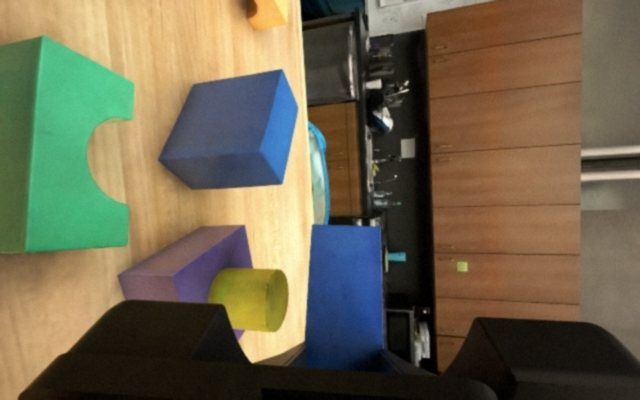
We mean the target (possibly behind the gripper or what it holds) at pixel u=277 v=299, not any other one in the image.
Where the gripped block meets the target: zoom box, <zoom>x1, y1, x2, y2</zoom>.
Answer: <zoom>210, 190, 420, 400</zoom>
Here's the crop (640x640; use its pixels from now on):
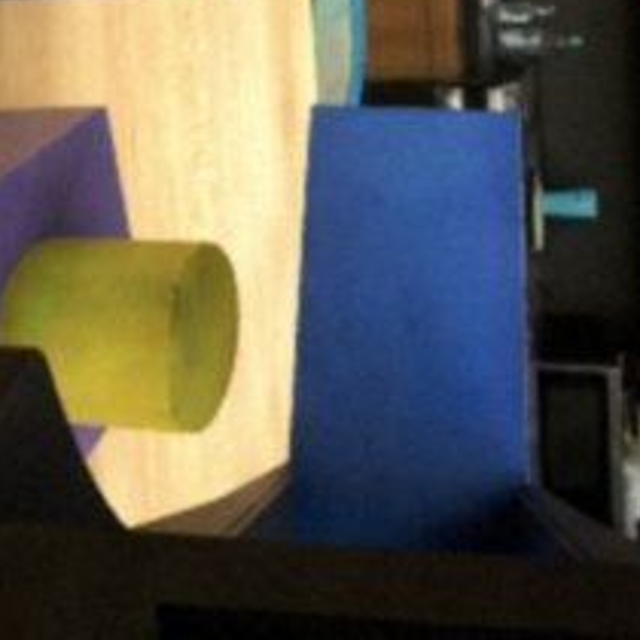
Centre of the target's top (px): x=206, y=334
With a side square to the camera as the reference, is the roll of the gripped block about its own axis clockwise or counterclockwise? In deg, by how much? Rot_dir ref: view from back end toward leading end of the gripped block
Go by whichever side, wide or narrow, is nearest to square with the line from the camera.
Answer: 2° clockwise
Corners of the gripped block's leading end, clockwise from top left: x=308, y=99, x=337, y=186, x=320, y=525, x=277, y=606
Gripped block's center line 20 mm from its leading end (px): x=416, y=344
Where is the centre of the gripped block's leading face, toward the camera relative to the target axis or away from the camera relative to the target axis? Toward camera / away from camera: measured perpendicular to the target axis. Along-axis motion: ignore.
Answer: Toward
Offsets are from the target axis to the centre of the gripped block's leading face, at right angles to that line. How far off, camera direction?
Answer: 4 mm too close to the camera.
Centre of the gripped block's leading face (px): x=315, y=339
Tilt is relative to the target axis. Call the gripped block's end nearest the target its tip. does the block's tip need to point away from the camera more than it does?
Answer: yes
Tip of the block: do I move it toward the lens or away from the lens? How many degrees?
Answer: Away from the lens, 12°
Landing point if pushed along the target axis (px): x=197, y=332
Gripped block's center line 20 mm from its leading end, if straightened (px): x=414, y=344
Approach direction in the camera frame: [-0.96, 0.04, 0.28]
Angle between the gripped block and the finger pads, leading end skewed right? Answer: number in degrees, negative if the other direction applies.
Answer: -90
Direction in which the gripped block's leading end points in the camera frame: [-1.00, -0.02, 0.08]
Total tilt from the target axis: 12°
